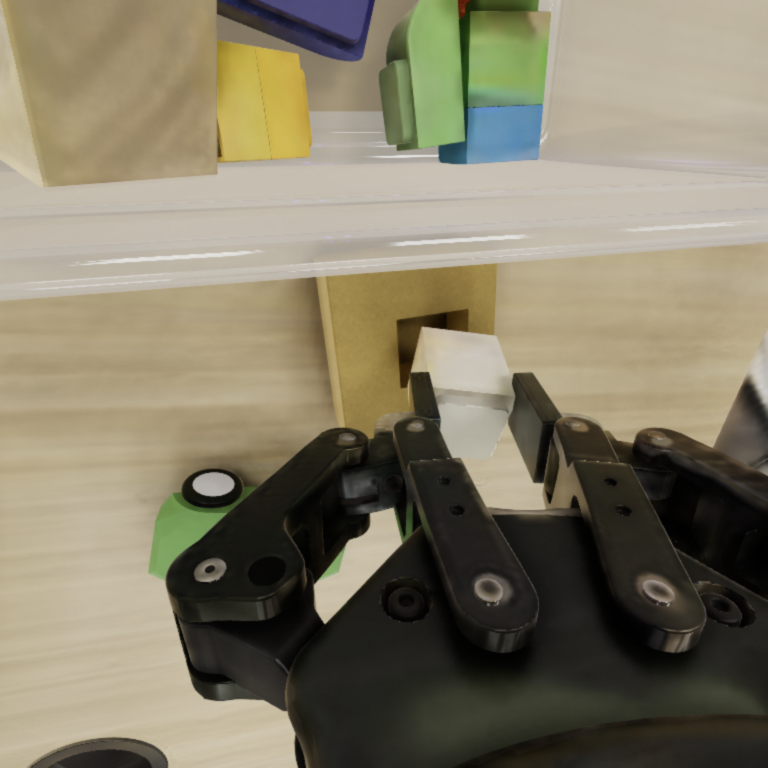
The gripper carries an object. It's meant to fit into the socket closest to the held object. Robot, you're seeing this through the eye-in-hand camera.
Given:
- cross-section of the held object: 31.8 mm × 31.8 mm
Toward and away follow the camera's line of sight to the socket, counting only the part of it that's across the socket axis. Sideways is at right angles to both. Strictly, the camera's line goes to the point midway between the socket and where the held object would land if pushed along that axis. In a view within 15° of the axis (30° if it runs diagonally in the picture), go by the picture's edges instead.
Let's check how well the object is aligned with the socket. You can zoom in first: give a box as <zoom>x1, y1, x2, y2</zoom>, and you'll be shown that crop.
<zoom>370, 280, 570, 480</zoom>
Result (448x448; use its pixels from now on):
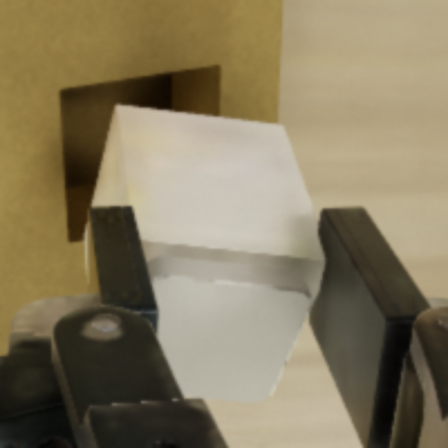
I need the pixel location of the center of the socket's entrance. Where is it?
(143,155)
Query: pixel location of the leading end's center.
(179,183)
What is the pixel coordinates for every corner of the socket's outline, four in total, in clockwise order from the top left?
(59,89), (220,64), (218,215), (68,243)
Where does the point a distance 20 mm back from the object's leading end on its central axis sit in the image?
(193,250)
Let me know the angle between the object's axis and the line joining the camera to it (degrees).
38°
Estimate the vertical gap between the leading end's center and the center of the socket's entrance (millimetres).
9.7 mm
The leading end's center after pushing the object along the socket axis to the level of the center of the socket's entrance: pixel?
(161,164)
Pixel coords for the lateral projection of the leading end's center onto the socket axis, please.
(160,173)
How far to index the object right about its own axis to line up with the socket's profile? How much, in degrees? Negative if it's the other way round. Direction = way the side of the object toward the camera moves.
-11
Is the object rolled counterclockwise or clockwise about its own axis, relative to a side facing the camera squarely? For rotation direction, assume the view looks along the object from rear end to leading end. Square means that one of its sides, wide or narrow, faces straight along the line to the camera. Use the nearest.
Clockwise
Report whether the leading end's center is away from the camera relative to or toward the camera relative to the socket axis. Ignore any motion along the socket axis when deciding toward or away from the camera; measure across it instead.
Away
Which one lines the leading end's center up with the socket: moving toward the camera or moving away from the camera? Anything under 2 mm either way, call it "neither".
Toward
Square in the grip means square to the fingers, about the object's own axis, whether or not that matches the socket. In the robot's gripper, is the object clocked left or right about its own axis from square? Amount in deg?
Right, 10°
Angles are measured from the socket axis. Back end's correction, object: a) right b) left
a
